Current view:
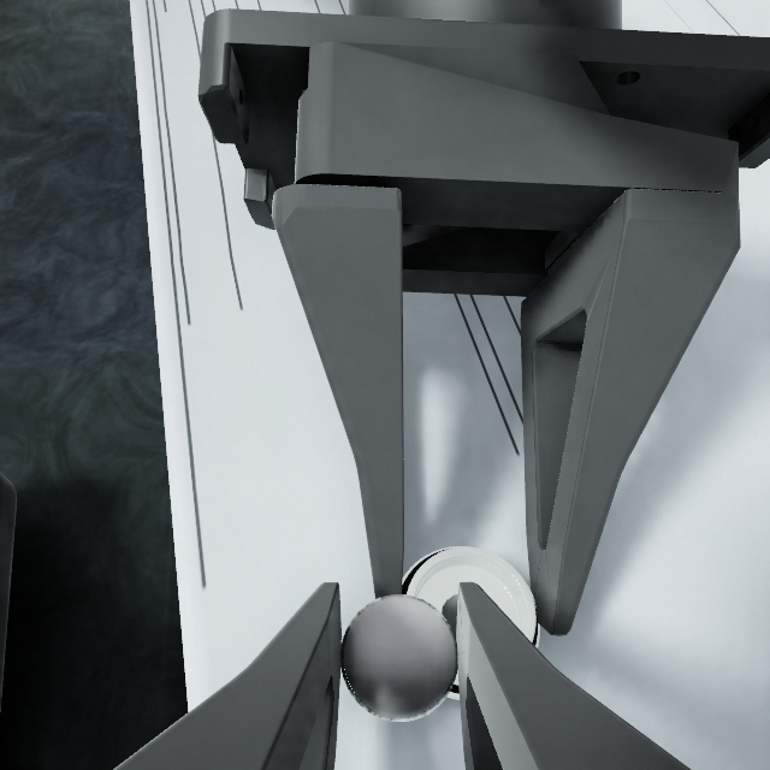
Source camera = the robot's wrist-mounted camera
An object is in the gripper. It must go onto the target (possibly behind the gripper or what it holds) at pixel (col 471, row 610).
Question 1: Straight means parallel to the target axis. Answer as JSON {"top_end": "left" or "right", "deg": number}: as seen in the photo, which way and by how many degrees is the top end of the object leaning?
{"top_end": "left", "deg": 4}
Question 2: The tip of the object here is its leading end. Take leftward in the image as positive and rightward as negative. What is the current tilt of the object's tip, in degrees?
-4°
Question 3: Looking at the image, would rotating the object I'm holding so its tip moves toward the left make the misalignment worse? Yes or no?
No
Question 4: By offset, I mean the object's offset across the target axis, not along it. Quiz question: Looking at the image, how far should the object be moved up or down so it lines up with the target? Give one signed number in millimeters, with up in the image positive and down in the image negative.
+10 mm
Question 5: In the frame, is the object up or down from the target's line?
It's down from the line in the frame.
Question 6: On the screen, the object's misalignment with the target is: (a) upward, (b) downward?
(b) downward
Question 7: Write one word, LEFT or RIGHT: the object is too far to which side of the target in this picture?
LEFT
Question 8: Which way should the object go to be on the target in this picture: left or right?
right
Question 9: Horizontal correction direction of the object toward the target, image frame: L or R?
R
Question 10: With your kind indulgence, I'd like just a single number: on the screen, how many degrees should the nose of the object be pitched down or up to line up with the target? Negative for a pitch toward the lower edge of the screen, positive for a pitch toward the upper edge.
-5°
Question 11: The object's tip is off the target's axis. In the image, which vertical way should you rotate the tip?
Down
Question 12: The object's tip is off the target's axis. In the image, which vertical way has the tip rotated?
Up
